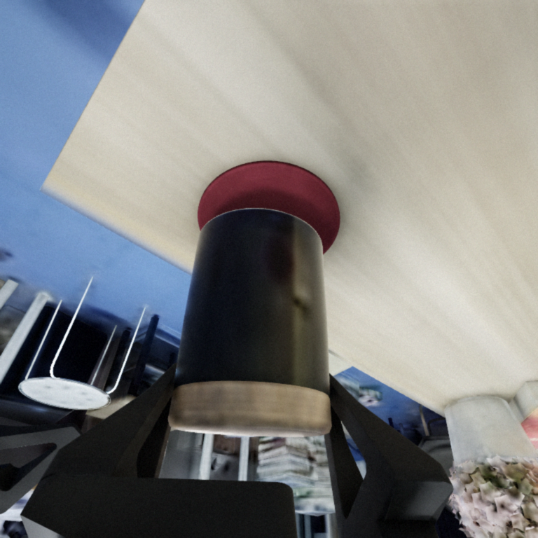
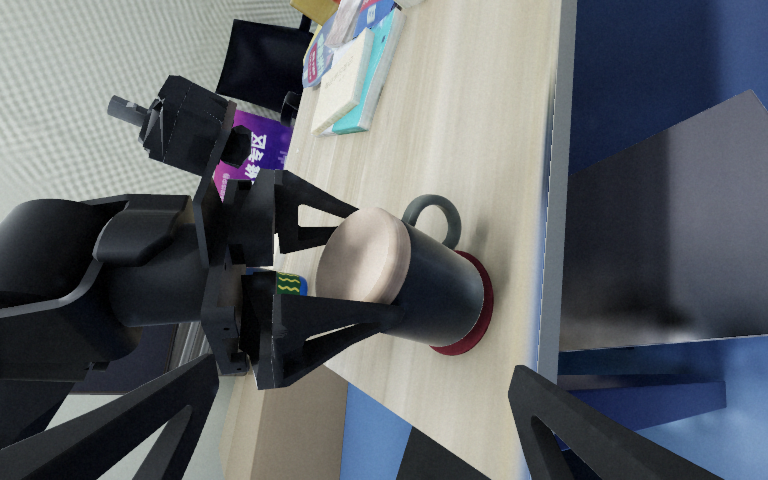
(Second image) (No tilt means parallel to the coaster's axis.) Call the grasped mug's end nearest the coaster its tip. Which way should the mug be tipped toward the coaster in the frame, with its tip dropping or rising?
rising
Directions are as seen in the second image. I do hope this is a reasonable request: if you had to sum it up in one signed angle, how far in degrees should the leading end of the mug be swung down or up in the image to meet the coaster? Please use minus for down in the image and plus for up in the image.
+7.9°
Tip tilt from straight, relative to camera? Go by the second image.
8.4° away from the camera.
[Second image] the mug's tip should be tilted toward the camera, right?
yes
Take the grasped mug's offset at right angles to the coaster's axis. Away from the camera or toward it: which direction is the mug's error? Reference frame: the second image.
Toward the camera.
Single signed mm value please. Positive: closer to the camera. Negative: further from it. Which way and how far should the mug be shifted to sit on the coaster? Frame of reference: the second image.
-7.6
